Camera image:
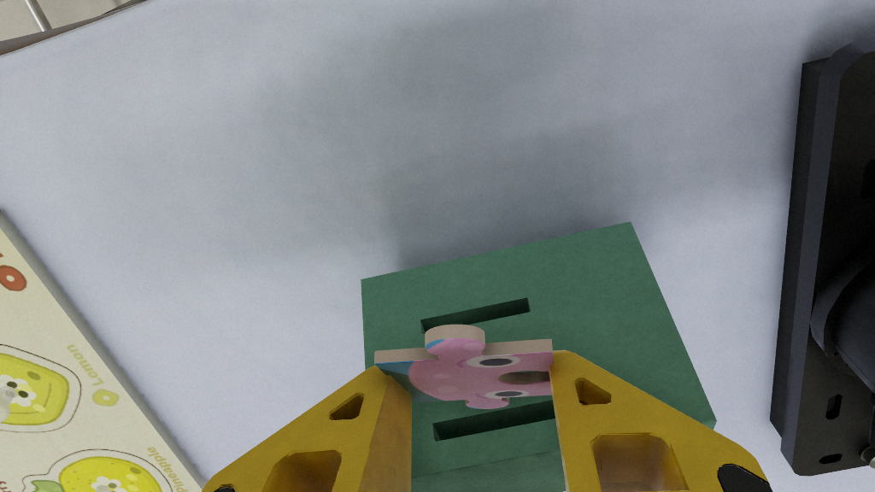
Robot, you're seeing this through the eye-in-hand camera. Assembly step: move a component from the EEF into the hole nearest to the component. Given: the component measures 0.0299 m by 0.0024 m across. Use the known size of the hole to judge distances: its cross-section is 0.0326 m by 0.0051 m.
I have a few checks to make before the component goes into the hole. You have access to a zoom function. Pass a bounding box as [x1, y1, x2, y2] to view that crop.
[280, 72, 700, 492]
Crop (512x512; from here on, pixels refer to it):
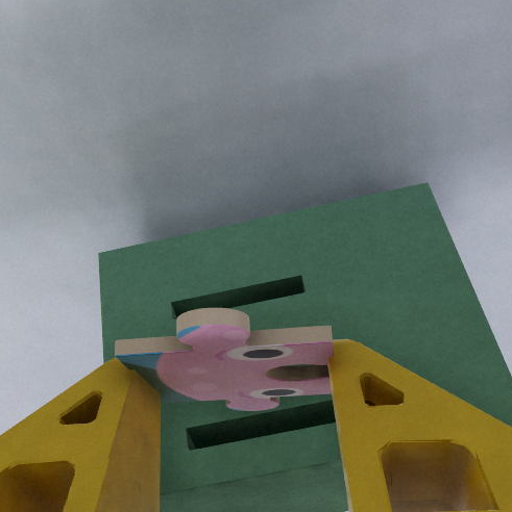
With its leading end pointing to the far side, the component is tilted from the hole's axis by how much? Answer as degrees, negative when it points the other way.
11
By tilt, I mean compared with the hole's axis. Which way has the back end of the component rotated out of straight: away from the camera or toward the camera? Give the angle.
Toward the camera, 11°
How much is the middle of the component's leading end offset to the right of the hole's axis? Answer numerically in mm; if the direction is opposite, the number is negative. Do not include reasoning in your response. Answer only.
0.1
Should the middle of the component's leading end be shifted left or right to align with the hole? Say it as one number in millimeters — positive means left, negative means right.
0.1
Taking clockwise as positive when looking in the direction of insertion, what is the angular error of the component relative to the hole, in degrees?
9°
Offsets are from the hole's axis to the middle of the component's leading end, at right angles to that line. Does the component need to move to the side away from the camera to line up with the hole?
Yes
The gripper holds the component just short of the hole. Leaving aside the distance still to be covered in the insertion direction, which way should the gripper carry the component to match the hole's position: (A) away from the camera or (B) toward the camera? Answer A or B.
A
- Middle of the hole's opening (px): [261, 425]
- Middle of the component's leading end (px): [255, 404]
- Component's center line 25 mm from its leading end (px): [236, 369]
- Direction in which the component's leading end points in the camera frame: [0.19, 0.44, 0.88]
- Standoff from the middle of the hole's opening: 24.6 mm
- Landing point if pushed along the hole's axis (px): [270, 453]
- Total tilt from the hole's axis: 12°
